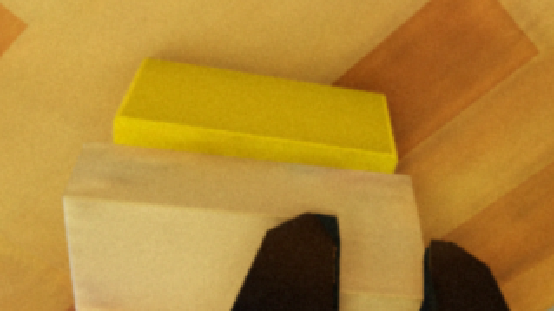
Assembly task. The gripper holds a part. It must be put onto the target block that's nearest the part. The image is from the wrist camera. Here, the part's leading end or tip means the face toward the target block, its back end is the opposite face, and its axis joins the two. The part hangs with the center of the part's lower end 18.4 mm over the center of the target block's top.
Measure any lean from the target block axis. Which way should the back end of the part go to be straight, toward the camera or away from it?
Toward the camera, by 5°.

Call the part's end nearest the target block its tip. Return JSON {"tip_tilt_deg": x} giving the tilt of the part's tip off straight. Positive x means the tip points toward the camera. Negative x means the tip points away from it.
{"tip_tilt_deg": 5}

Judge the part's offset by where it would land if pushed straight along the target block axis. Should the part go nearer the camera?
No

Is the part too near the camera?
Yes

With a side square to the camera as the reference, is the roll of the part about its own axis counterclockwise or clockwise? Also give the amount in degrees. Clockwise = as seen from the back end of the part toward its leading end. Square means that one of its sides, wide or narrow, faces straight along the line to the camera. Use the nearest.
1° clockwise

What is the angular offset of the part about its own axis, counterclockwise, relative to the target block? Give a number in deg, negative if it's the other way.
1

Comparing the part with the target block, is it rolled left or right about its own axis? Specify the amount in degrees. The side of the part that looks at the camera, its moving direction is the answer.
1° left
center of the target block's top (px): [252, 193]
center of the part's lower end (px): [247, 216]
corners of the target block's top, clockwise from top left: [111, 116], [400, 157], [371, 257], [111, 227]
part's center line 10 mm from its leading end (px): [243, 255]
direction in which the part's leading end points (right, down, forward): [-0.05, -0.63, 0.78]
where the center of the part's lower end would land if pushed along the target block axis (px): [254, 162]
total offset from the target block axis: 8.3 mm
